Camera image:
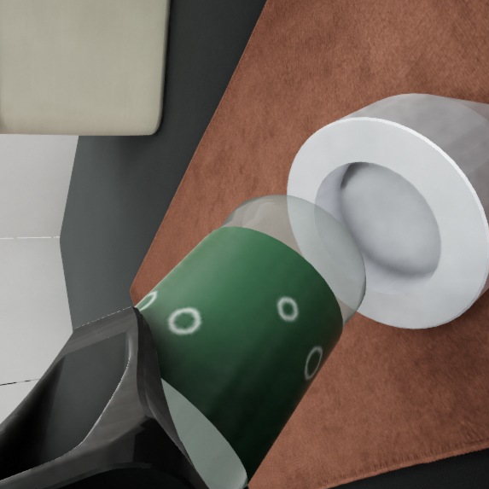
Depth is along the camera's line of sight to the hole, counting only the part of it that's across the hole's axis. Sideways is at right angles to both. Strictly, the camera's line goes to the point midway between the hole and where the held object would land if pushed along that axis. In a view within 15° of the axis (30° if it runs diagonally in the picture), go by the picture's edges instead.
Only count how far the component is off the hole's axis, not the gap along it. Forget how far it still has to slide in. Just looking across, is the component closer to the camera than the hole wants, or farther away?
farther away
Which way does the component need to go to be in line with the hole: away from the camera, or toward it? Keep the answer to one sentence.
It needs to go toward the camera.
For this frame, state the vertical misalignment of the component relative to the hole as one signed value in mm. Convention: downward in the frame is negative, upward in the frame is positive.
+9 mm
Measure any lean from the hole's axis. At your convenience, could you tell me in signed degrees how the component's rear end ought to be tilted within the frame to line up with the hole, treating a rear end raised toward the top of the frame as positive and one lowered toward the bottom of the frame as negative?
+14°
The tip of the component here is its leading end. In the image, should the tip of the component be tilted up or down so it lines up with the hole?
down
